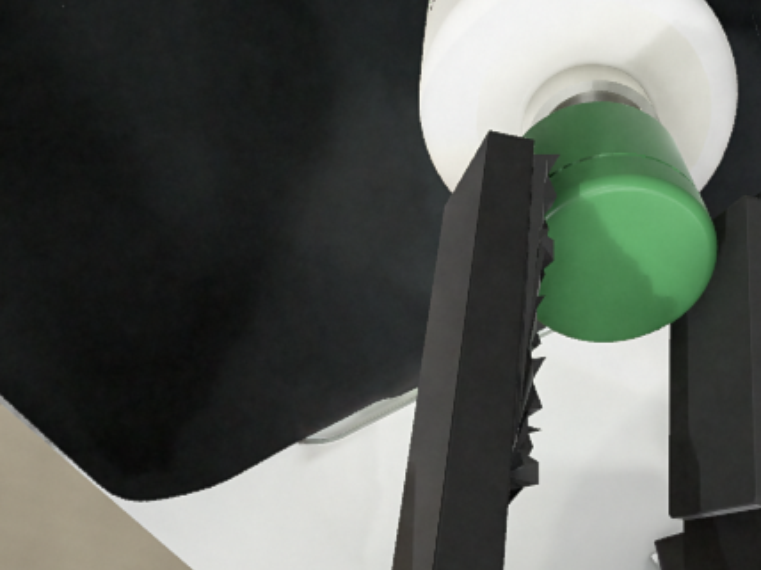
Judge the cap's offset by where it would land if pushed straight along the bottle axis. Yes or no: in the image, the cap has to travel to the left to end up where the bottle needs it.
No
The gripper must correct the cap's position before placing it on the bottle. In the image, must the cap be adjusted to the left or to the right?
To the right
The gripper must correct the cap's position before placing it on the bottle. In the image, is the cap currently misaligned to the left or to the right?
To the left
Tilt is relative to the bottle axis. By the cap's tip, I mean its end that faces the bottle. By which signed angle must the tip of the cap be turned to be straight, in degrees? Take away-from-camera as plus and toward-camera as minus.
+7°
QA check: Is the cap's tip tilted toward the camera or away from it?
The tip is tilted 7° toward the camera.
